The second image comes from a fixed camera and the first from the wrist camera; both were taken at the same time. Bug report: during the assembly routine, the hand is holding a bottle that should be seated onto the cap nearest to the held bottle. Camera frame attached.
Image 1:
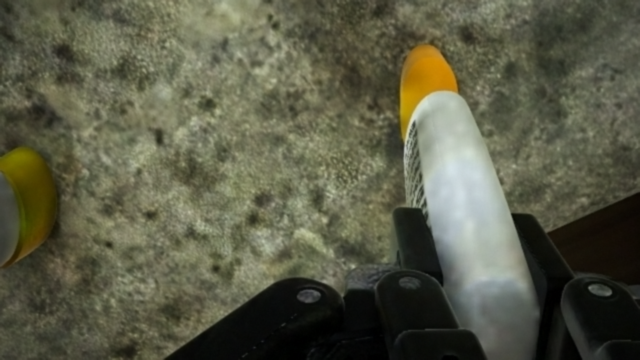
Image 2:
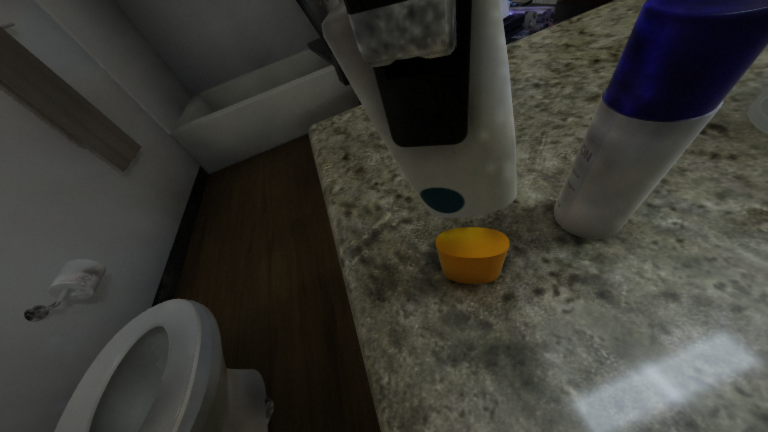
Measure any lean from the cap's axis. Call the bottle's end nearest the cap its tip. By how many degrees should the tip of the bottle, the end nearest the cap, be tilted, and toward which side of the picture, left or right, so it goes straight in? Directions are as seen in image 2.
12° to the left

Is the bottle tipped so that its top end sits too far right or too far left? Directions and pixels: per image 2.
left

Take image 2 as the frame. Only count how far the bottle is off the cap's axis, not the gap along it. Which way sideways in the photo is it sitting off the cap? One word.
left

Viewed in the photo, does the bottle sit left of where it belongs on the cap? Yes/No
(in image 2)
Yes

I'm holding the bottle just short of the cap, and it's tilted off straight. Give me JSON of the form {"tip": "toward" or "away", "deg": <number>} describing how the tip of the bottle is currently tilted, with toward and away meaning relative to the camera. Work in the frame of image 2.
{"tip": "away", "deg": 4}
